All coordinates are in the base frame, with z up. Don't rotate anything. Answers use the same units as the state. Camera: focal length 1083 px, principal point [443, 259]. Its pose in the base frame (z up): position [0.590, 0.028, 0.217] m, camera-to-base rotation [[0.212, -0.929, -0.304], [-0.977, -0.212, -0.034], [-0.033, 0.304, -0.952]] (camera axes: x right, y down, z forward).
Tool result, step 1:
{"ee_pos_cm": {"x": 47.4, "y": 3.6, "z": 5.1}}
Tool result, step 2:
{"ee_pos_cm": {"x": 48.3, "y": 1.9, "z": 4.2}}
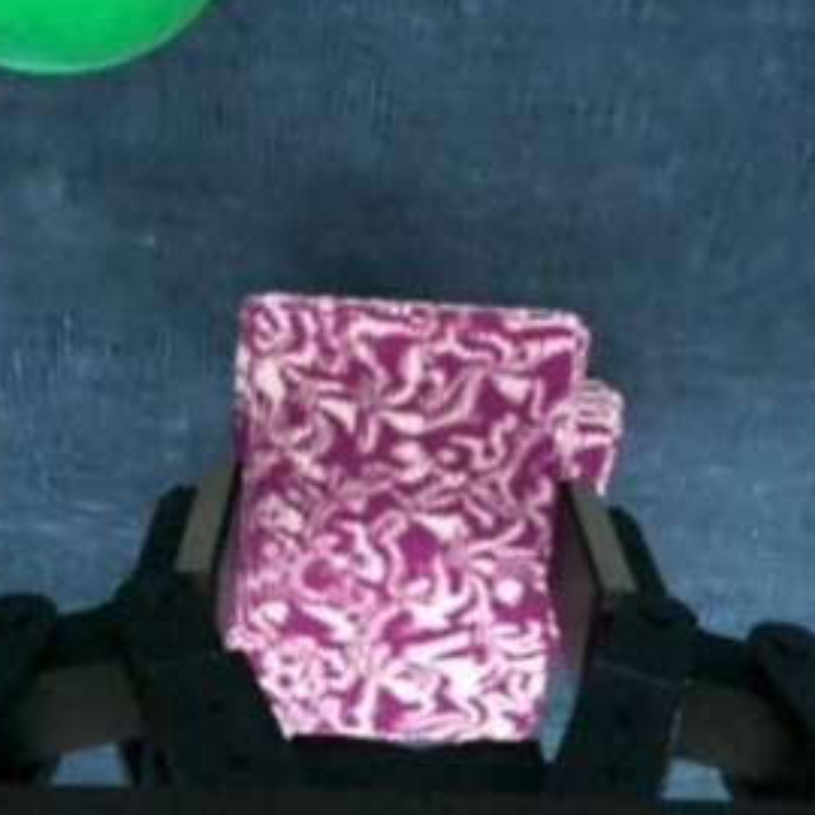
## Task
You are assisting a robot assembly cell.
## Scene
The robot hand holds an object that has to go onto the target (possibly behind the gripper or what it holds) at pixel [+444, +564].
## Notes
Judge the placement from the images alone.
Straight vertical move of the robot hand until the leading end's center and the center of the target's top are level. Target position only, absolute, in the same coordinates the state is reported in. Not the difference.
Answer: {"x": 48.3, "y": 1.9, "z": 1.3}
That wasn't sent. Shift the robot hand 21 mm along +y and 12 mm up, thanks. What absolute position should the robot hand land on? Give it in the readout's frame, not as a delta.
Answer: {"x": 48.3, "y": 4.0, "z": 5.4}
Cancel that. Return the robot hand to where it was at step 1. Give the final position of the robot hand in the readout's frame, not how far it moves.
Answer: {"x": 47.4, "y": 3.6, "z": 5.1}
